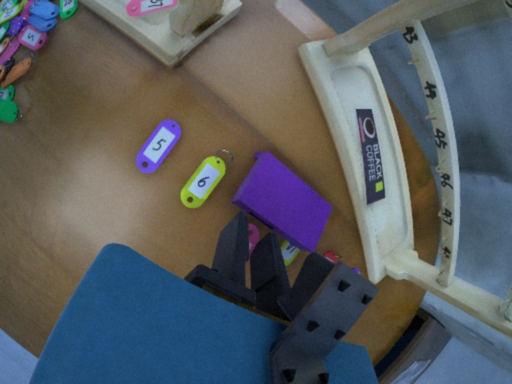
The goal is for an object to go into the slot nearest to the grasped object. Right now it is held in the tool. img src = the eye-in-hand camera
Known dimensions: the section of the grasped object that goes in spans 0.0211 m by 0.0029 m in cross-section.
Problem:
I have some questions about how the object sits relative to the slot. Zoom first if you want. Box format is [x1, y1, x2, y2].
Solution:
[190, 170, 290, 270]
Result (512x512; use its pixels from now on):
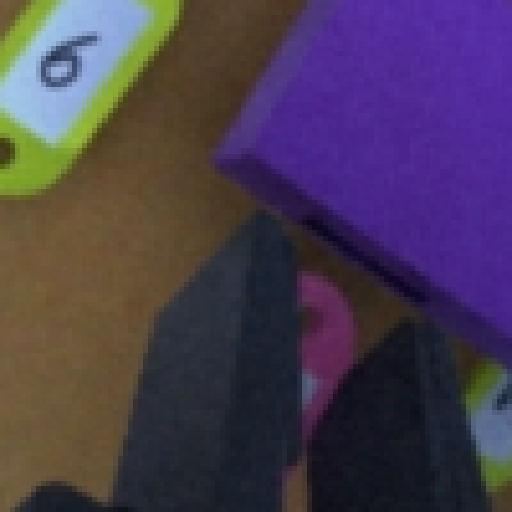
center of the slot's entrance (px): (367, 261)

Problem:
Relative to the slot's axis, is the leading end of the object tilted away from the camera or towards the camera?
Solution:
towards

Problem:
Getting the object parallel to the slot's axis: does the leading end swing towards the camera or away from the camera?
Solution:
away

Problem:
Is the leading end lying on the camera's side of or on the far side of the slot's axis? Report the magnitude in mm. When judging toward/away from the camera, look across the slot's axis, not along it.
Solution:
Unclear from this view: probably between 13.0 mm to the camera's side and 2.0 mm to the camera's side. I'd look again from closer, or from another side.
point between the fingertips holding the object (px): (302, 328)
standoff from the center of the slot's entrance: 6.5 mm
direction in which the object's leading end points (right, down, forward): [0.48, -0.82, 0.31]
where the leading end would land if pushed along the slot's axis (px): (345, 242)

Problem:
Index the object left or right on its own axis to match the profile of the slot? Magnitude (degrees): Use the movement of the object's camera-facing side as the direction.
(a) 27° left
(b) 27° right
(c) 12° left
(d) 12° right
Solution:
c
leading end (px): (324, 281)
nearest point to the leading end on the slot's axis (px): (346, 300)
